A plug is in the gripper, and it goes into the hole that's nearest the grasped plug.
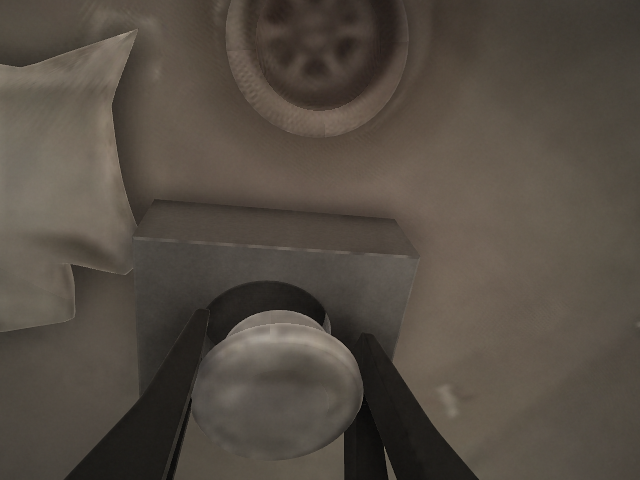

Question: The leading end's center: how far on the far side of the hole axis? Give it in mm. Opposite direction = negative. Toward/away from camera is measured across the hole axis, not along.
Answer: 3
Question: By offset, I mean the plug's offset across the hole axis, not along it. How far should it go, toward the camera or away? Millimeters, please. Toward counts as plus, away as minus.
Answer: +3 mm
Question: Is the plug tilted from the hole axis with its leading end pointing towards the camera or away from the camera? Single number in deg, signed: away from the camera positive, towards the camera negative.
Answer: -1
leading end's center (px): (277,354)
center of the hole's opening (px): (264,337)
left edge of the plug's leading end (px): (220,357)
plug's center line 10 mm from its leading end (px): (278,381)
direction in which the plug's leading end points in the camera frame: [-0.11, -0.45, 0.88]
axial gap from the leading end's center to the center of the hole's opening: 4 mm
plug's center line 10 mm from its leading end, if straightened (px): (278,380)
